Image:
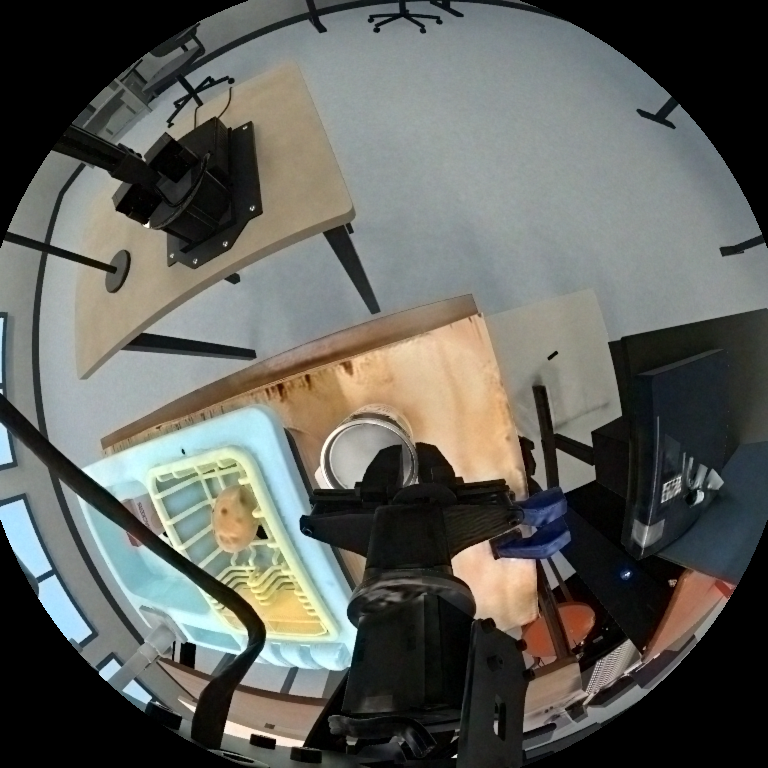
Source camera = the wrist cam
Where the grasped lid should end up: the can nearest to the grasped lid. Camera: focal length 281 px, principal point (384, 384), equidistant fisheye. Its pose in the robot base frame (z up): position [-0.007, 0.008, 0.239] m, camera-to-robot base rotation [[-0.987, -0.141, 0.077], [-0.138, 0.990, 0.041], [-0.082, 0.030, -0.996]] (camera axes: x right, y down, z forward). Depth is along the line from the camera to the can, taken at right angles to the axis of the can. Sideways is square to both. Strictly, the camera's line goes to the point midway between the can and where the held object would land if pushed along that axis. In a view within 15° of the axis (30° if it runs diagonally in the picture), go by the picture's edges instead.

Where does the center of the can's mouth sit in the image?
(370, 454)

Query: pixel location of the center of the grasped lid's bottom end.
(370, 461)

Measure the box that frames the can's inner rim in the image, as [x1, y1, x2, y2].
[330, 412, 412, 492]

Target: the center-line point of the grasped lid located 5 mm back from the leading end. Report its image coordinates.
(369, 464)

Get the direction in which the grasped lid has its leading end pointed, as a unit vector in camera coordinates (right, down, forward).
[0.08, -0.12, 0.99]

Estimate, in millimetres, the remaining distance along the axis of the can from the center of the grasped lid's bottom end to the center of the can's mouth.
12 mm

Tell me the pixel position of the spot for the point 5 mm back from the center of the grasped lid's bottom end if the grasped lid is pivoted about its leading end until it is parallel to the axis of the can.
(369, 463)

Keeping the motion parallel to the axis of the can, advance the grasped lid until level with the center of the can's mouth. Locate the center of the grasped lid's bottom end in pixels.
(372, 456)

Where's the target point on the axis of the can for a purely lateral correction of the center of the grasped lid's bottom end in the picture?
(368, 459)

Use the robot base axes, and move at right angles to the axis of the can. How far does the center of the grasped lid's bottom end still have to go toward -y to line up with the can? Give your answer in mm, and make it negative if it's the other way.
1

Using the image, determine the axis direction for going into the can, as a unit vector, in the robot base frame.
[0.00, 0.00, -1.00]

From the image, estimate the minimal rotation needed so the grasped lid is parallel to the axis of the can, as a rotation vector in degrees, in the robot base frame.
[5, 1, 0]

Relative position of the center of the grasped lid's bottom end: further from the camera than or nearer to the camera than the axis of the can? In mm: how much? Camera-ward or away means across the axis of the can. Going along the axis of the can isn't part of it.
1 mm further

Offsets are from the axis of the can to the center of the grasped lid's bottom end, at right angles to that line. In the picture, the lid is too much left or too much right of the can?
Too much right

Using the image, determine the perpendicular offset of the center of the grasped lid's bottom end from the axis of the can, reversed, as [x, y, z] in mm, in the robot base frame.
[1.5, -1.4, 0.0]

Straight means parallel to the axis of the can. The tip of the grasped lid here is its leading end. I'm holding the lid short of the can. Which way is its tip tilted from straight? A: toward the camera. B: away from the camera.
A

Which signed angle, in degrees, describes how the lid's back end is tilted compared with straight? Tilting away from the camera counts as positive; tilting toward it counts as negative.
+4.6°

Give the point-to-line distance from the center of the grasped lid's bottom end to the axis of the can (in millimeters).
2
